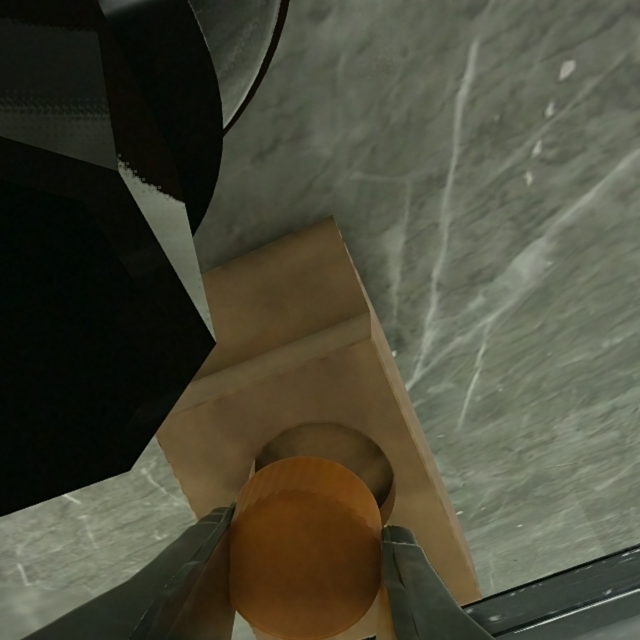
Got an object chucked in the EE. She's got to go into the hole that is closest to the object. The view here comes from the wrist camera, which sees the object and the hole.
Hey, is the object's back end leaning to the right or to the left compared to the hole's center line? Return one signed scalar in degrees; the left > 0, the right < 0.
0
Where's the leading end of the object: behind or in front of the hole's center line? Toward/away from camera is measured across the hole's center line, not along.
behind
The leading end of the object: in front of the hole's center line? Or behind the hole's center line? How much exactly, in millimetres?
3 mm behind
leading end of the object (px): (305,528)
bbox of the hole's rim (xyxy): [248, 420, 395, 556]
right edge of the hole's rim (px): (395,499)
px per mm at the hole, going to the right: 5.0
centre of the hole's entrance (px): (321,489)
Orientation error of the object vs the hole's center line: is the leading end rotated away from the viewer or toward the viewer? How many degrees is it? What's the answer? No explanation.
3 degrees away
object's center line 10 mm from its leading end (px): (302,554)
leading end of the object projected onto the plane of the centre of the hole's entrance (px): (309,502)
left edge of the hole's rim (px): (248,480)
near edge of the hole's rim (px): (330,421)
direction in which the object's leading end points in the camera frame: [0.04, -0.18, 0.98]
